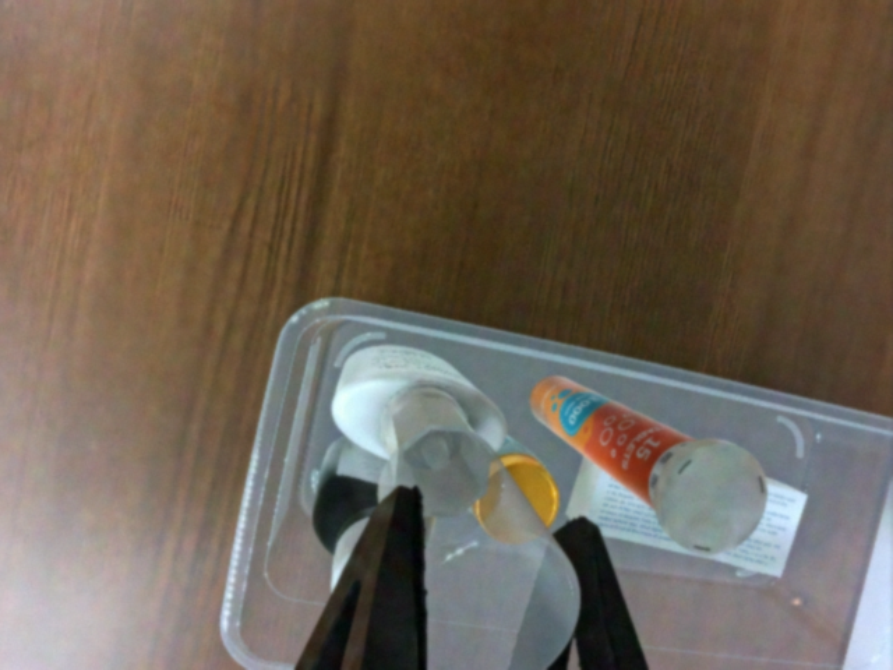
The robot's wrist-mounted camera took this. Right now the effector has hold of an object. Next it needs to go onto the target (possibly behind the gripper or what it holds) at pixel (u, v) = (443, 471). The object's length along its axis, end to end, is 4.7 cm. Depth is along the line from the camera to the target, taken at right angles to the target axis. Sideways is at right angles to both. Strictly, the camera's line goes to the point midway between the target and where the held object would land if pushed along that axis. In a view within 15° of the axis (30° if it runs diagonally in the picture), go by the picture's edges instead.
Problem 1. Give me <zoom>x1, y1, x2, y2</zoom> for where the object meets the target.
<zoom>230, 320, 580, 670</zoom>
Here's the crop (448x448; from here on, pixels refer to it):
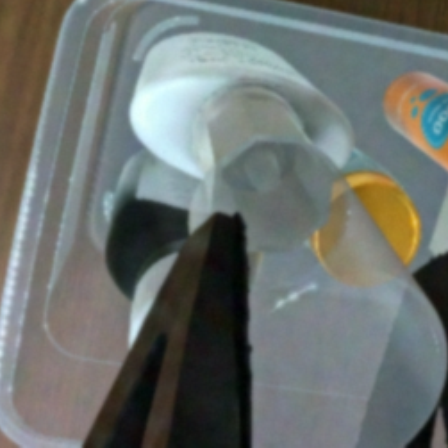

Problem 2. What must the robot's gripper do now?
Swing the object's rear end 6° towards the camera, pivoting on its leading end. Move the object 2 mm right. Then slide it straight on.

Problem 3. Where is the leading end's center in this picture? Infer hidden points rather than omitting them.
[271, 215]

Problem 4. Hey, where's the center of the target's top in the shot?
[272, 194]

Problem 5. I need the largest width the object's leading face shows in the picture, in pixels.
166

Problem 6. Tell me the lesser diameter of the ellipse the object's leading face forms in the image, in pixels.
148

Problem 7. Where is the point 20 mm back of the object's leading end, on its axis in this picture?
[295, 271]

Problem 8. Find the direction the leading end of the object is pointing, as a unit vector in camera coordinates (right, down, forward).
[-0.21, -0.18, 0.96]

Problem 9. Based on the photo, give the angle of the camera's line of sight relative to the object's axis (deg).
29
